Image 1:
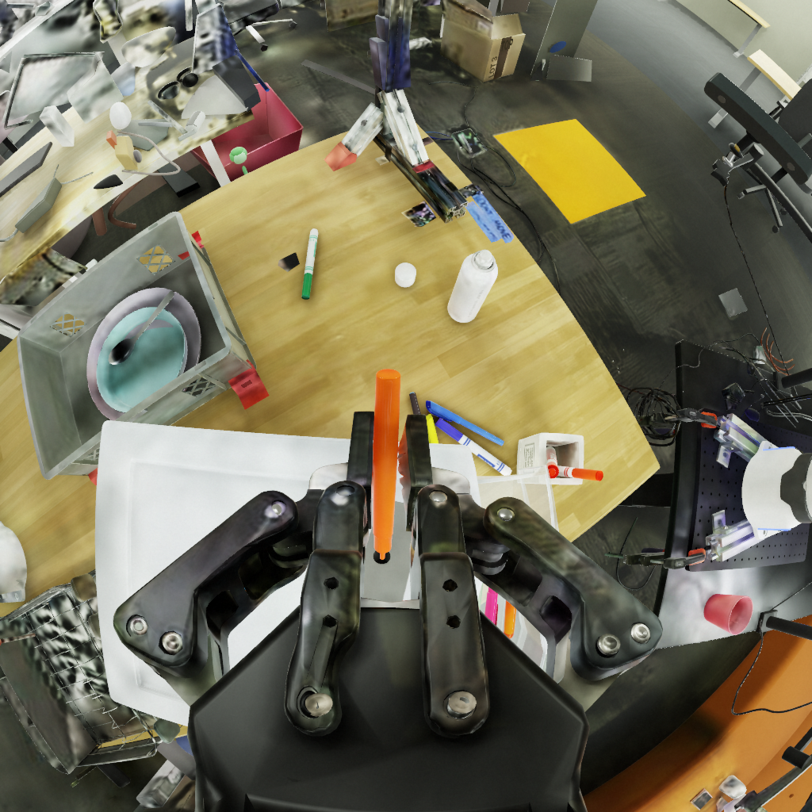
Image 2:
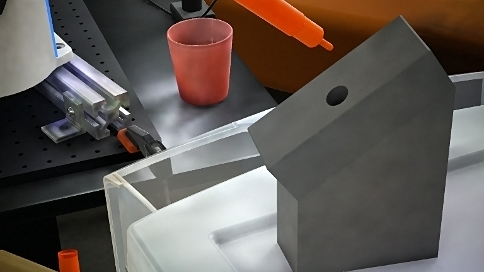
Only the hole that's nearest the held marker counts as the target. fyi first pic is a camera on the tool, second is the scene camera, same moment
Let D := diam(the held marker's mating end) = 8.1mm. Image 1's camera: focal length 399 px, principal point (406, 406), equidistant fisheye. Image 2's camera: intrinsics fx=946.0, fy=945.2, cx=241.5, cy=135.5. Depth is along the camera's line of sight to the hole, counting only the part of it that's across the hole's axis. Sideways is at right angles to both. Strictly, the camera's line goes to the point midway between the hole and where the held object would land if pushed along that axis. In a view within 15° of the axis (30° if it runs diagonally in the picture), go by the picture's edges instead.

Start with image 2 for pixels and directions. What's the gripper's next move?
Swing the held marker's rear end 14° to the right and 3° away from the viewer, pivoting on its leading end. Shift the held marker 9.2 mm to the left and 1.8 mm toward the viewer. Then push it straight in.
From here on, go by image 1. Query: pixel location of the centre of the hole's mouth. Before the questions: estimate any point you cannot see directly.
(381, 556)
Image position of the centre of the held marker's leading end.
(382, 558)
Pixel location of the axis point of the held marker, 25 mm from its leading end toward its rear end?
(383, 524)
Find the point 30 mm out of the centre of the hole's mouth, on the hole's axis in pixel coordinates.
(382, 530)
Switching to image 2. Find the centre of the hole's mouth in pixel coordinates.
(337, 95)
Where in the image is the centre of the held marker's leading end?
(331, 48)
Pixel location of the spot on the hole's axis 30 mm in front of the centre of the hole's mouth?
(296, 46)
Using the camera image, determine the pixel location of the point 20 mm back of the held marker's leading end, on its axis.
(295, 24)
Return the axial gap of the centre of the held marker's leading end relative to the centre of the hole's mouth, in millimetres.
17.8
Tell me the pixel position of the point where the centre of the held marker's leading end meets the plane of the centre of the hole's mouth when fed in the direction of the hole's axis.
(354, 77)
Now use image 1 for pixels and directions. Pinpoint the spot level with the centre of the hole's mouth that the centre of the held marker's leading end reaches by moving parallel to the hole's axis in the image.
(381, 572)
